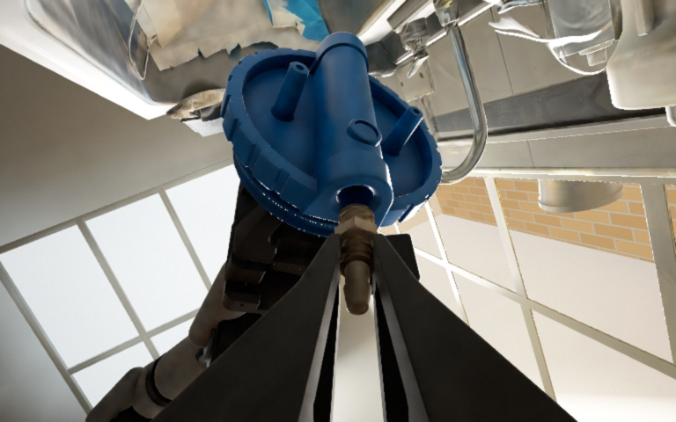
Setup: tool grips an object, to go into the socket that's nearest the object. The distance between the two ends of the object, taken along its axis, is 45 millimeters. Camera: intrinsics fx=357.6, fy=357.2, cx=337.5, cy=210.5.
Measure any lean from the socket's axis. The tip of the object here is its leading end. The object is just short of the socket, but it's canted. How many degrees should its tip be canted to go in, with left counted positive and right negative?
+3°

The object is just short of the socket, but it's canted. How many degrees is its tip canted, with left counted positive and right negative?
-3°

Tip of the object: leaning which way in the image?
Right

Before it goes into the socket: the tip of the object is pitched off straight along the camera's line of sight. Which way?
Away from the lens

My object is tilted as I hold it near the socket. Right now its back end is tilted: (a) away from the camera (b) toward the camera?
b

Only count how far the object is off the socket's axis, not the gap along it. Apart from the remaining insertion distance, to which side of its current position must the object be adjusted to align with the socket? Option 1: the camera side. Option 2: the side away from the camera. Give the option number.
1

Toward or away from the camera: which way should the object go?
Toward the camera
